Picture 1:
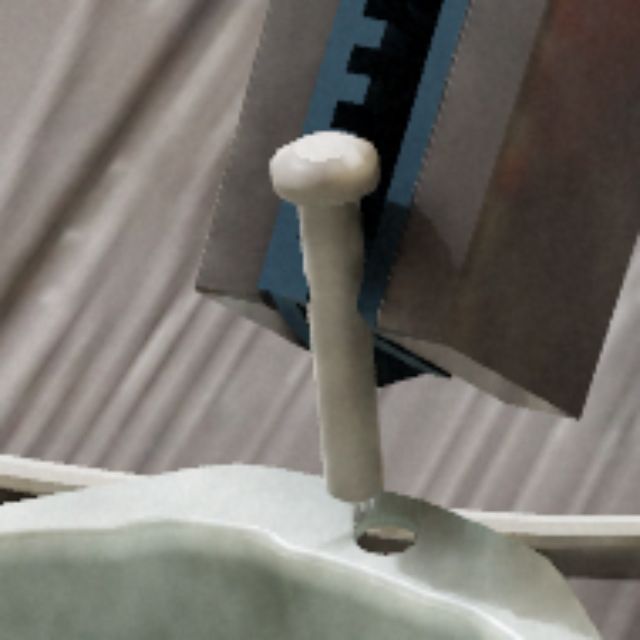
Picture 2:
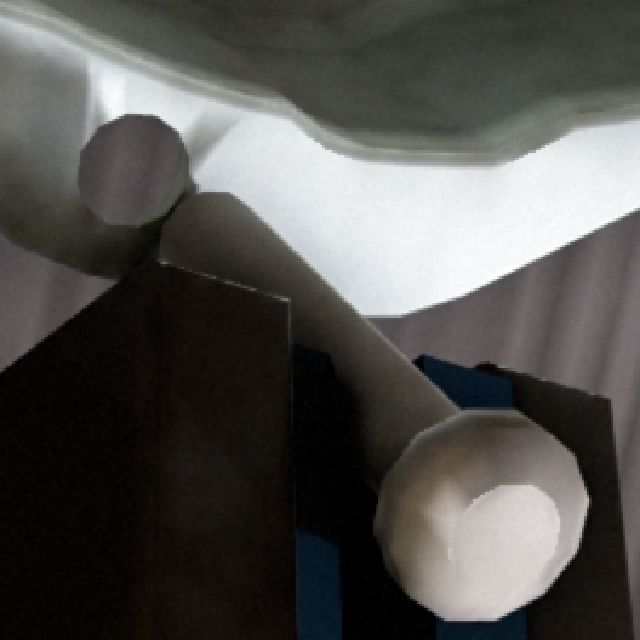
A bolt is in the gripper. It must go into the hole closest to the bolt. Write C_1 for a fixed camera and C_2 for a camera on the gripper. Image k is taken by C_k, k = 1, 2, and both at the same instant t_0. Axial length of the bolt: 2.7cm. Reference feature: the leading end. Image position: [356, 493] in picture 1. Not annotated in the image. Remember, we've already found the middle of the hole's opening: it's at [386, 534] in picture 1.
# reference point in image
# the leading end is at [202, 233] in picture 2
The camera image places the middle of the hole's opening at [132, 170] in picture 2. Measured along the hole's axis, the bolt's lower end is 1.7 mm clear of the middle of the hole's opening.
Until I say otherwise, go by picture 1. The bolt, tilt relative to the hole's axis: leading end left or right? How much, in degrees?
right, 1°
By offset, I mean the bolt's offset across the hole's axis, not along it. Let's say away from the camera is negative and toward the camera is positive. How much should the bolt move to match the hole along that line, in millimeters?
+3 mm
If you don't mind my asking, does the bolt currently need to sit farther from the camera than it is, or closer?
closer
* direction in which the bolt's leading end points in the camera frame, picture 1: [0.10, 0.85, 0.52]
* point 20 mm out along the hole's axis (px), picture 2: [311, 313]
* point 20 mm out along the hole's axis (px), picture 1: [372, 304]
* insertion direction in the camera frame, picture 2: [-0.34, -0.23, 0.91]
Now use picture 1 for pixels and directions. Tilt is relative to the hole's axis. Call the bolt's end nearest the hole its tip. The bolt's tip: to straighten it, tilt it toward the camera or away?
Away, by 7°.
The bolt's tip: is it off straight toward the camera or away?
Toward, by 7°.
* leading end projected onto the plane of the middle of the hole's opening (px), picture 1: [357, 511]
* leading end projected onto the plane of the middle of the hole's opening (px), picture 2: [188, 222]
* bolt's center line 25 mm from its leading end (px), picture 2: [472, 507]
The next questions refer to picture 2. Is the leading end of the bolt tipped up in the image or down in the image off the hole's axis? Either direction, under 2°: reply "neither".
up
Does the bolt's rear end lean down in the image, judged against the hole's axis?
yes
